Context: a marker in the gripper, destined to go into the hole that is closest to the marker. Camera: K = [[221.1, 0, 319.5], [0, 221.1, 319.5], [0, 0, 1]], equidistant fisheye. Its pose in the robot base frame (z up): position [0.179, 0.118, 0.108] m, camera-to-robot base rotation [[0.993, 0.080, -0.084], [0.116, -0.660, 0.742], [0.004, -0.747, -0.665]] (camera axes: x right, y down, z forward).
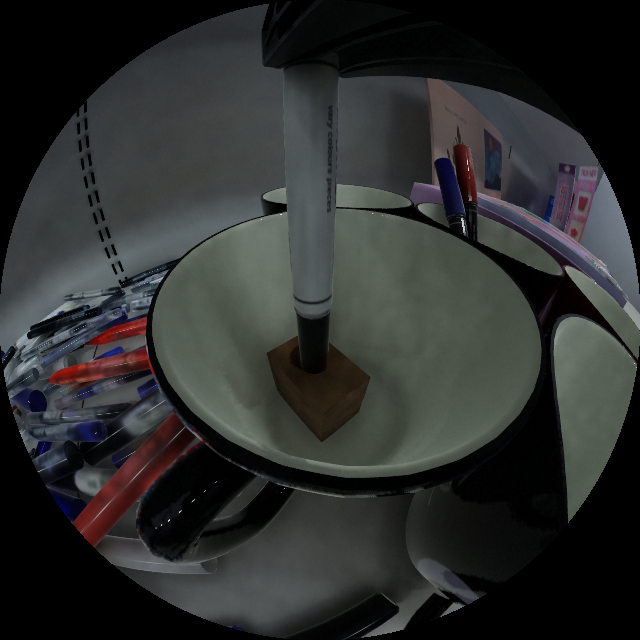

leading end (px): (314, 363)
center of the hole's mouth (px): (306, 356)
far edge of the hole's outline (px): (306, 343)
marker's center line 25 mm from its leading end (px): (313, 313)
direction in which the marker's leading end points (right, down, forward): [0.00, 0.75, 0.67]
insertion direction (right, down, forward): [0.00, 0.75, 0.67]
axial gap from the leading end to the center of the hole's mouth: 2.7 mm
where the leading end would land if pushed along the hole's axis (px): (314, 368)
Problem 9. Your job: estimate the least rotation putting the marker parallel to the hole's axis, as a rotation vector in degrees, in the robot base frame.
[0, 0, 0]
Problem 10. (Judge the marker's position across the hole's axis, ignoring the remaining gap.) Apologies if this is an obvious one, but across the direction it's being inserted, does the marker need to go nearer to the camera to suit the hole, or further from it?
further
